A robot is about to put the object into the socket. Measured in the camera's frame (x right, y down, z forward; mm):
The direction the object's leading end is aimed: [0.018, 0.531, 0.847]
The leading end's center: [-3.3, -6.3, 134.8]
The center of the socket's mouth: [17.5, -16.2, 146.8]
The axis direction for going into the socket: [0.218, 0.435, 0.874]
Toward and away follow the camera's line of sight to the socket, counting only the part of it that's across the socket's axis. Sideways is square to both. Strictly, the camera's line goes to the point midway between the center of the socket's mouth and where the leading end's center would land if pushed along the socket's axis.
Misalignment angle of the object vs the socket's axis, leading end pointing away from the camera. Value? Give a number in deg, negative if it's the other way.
-2
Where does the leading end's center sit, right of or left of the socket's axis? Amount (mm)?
left, 22.0 mm
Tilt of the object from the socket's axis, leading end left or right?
left
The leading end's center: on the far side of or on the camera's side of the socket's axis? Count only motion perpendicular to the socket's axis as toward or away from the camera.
camera's side
